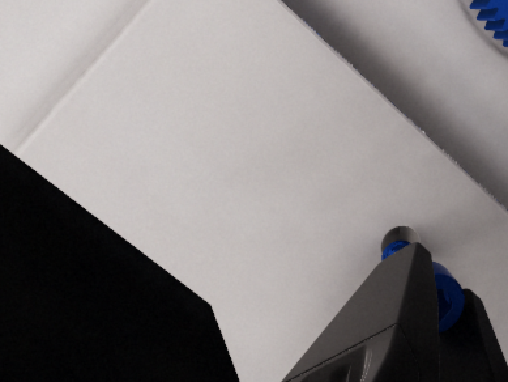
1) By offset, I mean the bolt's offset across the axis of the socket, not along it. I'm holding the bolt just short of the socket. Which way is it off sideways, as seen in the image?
Left.

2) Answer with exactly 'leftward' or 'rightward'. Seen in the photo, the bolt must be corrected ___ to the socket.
rightward

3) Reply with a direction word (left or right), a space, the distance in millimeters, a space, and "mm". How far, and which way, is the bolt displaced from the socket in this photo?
left 1.2 mm

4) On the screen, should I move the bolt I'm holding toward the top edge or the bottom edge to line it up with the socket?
top

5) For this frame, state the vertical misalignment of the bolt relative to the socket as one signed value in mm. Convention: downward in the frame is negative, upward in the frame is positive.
-1.8 mm

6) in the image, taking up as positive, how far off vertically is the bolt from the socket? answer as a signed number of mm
-1.8 mm
